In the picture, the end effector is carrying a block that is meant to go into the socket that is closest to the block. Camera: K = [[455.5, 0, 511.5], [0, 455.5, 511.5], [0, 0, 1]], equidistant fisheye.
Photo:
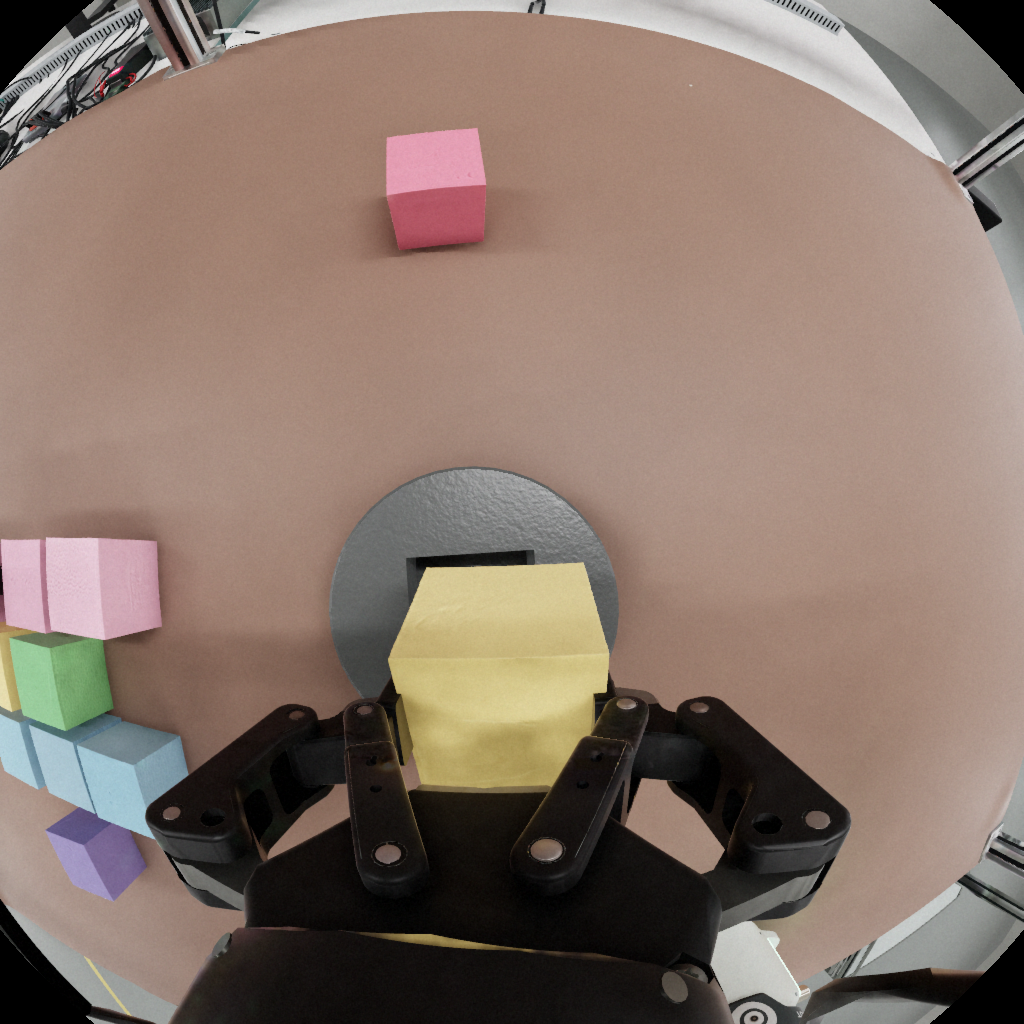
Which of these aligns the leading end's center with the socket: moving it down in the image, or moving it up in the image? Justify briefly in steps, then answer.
Leading end at [508, 629], socket at [473, 616]
Gap along the axis ≈ 38.5 mm
Pushed straight in, it lands at [502, 614]
Its miss has a component of 1.7 px up in the image
Scale that way ≈ 1.96 px/mm
Offset = 1.7 / 1.96 = 0.9 mm
So: down
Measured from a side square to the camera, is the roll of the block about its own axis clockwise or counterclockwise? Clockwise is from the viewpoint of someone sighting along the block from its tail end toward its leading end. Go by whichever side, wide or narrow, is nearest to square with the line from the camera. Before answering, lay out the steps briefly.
Across its leading end, its midline runs from [434, 630] to [582, 626]
Square to the camera, that would run from [434, 624] to [582, 632]
So it's rolled about 6° counterclockwise
So: counterclockwise
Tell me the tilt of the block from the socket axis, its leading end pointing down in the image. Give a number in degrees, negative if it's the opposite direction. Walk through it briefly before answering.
Leading end at [508, 629]
50 mm back along its center line: [503, 713]
If it were straight, that would be at [520, 660]
The difference has a component of 56.4 px down in the image
At about 2.92 px/mm, that's 56.4 / 2.92 = 19.3 mm
Its tail end leans asin(19.3 / 50) = 23° that way, so its leading end points up in the image
So: -23
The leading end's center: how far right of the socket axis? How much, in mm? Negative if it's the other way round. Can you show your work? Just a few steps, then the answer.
Leading end at [508, 629], socket at [473, 616]
Gap along the axis ≈ 38.5 mm
Pushed straight in, it lands at [502, 614]
Its miss has a component of 28.7 px right
Scale that way ≈ 2.01 px/mm
Offset = 28.7 / 2.01 = 14.3 mm
So: 14.3
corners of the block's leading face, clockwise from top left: [425, 567], [584, 561], [580, 680], [443, 683]
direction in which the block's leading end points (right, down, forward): [0.03, -0.33, 0.94]
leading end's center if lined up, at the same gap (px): [473, 631]
